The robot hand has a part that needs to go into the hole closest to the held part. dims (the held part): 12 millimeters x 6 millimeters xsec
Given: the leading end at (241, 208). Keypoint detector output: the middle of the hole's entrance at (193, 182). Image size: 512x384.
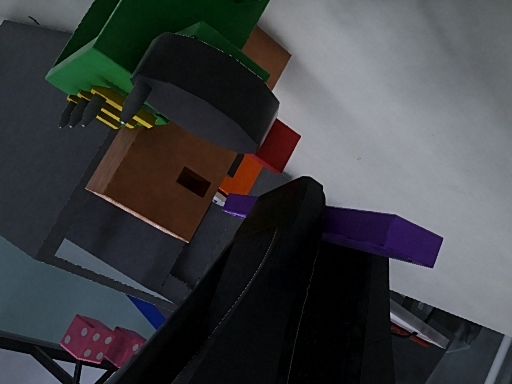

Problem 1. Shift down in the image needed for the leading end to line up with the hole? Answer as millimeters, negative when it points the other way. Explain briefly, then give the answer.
Leading end at (241, 208), hole at (193, 182)
Gap along the axis ≈ 32.4 mm
Pushed straight in, it lands at (200, 198)
Its miss has a component of 14.0 px down in the image
Scale that way ≈ 2.68 px/mm
Offset = 14.0 / 2.68 = 5.2 mm
So: -5.2
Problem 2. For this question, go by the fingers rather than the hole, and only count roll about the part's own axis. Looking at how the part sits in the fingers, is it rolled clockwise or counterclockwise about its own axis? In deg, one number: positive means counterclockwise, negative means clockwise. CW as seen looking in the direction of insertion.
+8
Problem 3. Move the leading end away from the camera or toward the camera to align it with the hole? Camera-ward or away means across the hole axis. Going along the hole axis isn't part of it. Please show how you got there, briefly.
Leading end at (241, 208), hole at (193, 182)
Gap along the axis ≈ 32.4 mm
Pushed straight in, it lands at (200, 198)
Its miss has a component of 10.3 px away from the camera
Scale that way ≈ 2.47 px/mm
Offset = 10.3 / 2.47 = 4.2 mm
So: toward
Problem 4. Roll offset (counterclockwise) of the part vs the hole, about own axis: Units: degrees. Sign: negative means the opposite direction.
+7
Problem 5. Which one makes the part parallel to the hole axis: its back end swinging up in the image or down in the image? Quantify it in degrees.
down, 1 degree
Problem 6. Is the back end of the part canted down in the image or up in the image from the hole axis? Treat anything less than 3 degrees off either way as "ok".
ok
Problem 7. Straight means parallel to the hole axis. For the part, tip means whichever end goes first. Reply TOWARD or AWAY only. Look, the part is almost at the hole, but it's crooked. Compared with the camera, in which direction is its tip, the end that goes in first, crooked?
AWAY
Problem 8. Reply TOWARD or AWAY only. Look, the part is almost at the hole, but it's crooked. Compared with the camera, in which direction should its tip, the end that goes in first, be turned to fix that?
TOWARD
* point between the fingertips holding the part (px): (316, 217)
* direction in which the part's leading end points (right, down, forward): [-0.39, -0.04, 0.92]
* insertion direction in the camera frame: [-0.49, -0.09, 0.87]
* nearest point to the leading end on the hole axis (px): (233, 190)
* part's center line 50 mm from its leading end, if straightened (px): (337, 232)
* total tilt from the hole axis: 7 degrees
